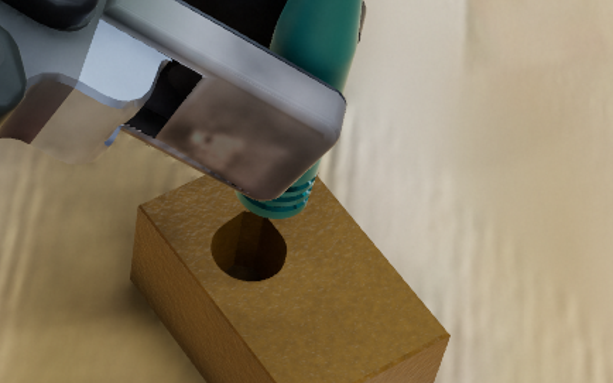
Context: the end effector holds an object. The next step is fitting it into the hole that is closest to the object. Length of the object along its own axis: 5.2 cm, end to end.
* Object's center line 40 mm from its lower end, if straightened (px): (308, 5)
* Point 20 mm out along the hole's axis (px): (263, 171)
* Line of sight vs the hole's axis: 37°
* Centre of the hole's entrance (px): (249, 245)

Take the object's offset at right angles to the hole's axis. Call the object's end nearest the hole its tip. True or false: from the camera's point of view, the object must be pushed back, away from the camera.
True

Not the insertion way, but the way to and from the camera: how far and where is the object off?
7.2 mm too close to the camera
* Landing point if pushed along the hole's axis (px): (252, 282)
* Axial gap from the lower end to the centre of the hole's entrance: 25.8 mm
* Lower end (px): (272, 185)
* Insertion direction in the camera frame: [-0.12, 0.60, 0.79]

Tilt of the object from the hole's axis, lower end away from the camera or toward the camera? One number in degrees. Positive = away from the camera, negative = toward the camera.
0

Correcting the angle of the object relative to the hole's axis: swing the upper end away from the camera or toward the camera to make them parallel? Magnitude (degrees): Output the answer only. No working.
0°
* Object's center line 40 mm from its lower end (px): (324, 10)
